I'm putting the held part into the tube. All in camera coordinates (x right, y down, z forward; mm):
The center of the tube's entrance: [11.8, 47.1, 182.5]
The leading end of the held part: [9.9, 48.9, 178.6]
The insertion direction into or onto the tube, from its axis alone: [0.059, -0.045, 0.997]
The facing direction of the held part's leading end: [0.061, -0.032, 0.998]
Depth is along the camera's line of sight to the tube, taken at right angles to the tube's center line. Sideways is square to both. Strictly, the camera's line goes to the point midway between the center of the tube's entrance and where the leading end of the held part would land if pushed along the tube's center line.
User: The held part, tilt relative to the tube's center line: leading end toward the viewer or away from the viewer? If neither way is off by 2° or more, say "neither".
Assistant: neither
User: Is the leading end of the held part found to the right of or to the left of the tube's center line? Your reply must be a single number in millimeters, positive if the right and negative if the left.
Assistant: -1.7
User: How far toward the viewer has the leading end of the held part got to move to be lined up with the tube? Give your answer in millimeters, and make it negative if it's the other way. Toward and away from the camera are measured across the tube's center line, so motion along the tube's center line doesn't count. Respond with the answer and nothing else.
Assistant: 1.6
